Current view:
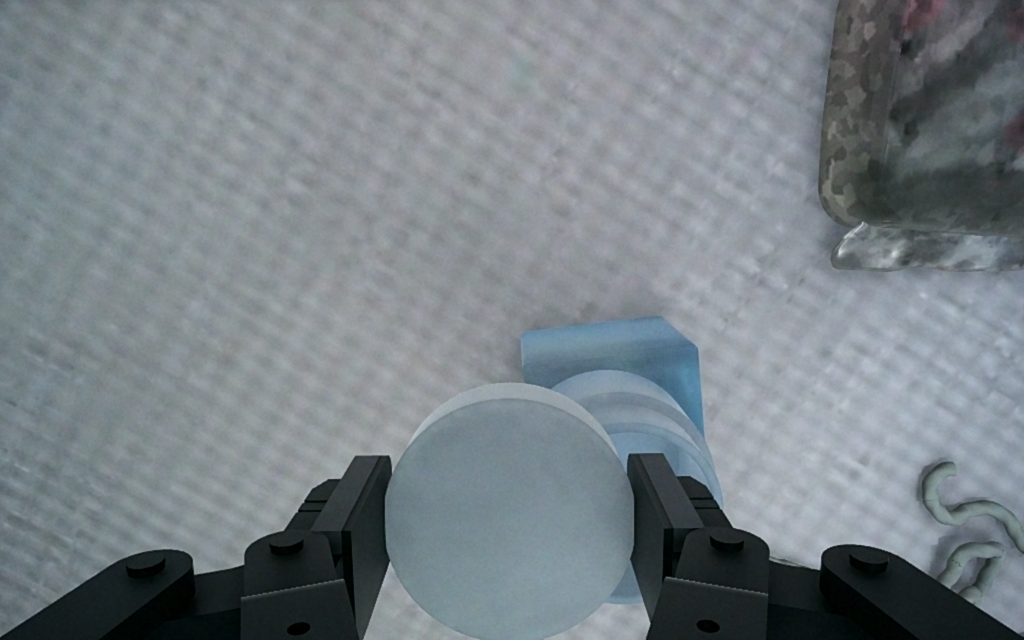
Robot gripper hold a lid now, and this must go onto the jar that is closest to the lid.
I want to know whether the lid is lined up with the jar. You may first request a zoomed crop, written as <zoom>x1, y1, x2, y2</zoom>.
<zoom>210, 10, 840, 640</zoom>
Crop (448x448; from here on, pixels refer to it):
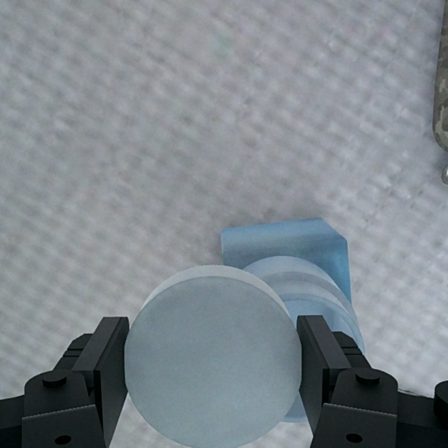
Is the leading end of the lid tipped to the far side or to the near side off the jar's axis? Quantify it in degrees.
far side, 4 degrees
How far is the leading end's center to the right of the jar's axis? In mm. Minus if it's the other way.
-24.8
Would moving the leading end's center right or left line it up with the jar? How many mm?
right, 24.8 mm
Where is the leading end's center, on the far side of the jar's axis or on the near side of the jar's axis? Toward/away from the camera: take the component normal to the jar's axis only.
near side
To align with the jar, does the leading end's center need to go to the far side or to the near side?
far side
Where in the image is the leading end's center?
(213, 343)
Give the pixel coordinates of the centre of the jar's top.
(296, 360)
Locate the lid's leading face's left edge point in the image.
(135, 358)
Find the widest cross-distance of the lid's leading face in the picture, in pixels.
162 px
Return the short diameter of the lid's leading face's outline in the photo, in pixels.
155 px
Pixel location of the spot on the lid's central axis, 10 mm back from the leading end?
(213, 355)
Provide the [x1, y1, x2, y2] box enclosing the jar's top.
[228, 295, 365, 422]
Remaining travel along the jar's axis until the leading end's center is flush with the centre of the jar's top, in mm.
5.5 mm
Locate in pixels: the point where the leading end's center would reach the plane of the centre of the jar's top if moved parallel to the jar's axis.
(213, 336)
